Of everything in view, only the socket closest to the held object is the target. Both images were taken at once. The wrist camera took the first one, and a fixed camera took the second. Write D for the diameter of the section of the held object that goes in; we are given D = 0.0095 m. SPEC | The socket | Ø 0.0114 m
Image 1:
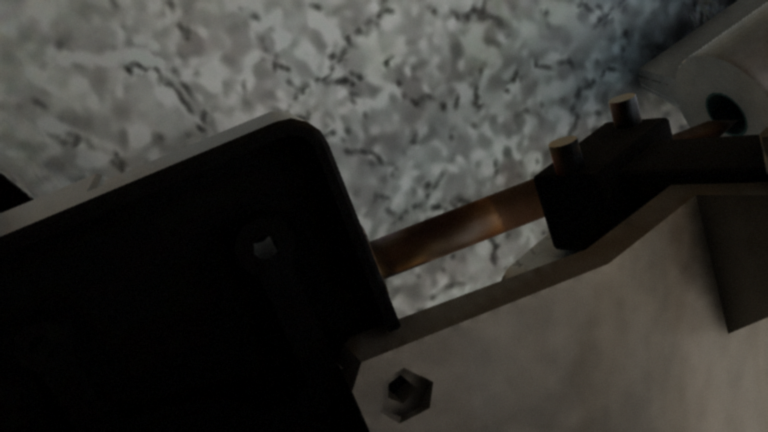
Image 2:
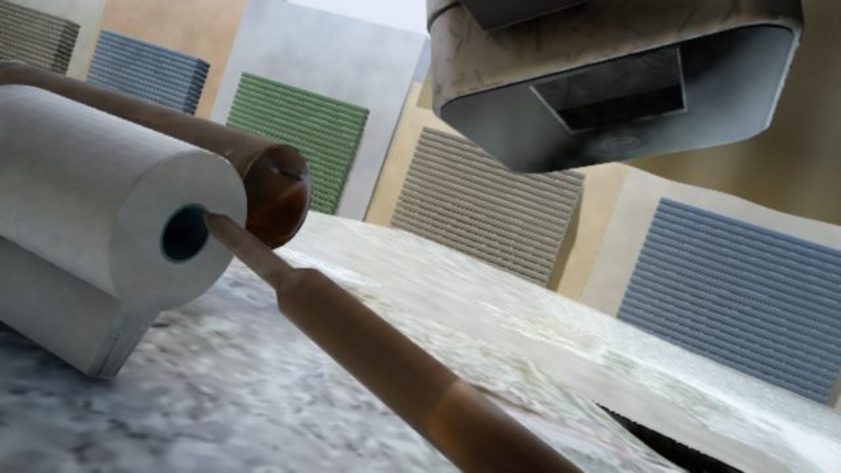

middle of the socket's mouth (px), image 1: (726, 114)
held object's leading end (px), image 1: (738, 120)
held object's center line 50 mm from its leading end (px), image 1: (546, 194)
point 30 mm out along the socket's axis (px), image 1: (632, 182)
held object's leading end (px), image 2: (201, 210)
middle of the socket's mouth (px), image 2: (187, 233)
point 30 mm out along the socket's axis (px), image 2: (308, 288)
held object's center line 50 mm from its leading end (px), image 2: (376, 353)
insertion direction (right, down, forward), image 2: [-0.88, -0.33, 0.33]
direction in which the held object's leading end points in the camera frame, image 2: [-0.74, -0.46, 0.49]
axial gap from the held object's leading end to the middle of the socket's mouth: 1.3 mm
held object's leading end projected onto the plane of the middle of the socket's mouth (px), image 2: (196, 208)
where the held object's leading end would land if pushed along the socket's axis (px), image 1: (742, 117)
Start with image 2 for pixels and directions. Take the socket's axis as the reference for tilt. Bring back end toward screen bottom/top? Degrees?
Toward screen top, 11°
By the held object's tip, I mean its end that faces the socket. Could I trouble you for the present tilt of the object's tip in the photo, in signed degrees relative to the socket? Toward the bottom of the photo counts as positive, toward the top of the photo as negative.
-11°
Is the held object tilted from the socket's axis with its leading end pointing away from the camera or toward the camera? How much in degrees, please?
away, 9 deg
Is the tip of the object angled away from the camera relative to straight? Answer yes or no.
yes
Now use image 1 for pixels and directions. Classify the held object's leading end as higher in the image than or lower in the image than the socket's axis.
lower
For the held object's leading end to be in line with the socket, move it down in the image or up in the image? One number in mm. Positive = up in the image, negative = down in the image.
2.8
